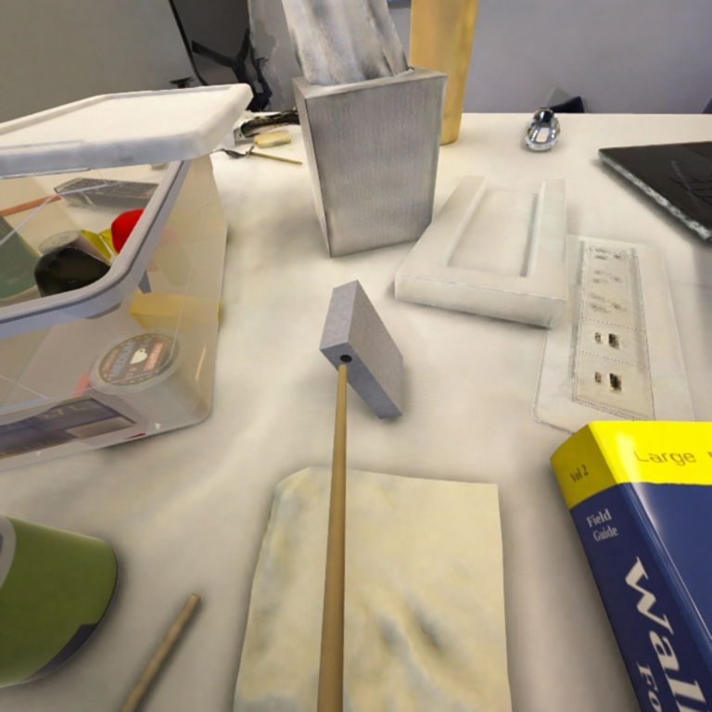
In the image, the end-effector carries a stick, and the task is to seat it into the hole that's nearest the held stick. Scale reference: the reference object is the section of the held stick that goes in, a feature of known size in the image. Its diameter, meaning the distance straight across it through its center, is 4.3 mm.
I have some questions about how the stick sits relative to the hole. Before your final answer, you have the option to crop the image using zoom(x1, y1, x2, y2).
zoom(290, 310, 400, 420)
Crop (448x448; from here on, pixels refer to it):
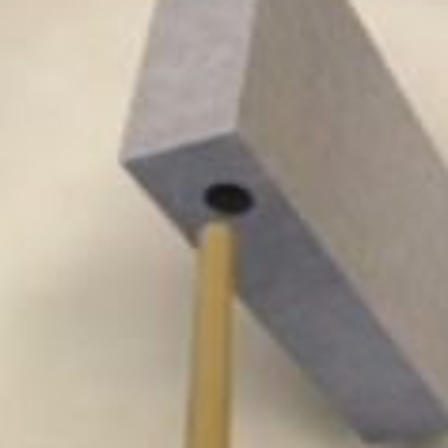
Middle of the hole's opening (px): (229, 199)
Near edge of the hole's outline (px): (231, 183)
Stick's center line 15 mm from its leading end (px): (211, 333)
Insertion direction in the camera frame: [0.10, -0.77, 0.63]
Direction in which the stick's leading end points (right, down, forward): [-0.01, -0.66, 0.75]
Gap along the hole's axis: 8 mm
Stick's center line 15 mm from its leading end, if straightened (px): (197, 346)
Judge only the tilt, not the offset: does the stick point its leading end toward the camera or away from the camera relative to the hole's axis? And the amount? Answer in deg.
Away, 9.9 deg
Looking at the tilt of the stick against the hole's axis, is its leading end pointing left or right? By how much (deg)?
Left, 4.9 deg
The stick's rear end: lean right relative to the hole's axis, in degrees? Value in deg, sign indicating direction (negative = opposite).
+4.9
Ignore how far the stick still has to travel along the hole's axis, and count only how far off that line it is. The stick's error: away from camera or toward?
Toward the camera.
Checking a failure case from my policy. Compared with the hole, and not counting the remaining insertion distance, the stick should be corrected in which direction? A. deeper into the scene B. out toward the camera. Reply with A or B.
A
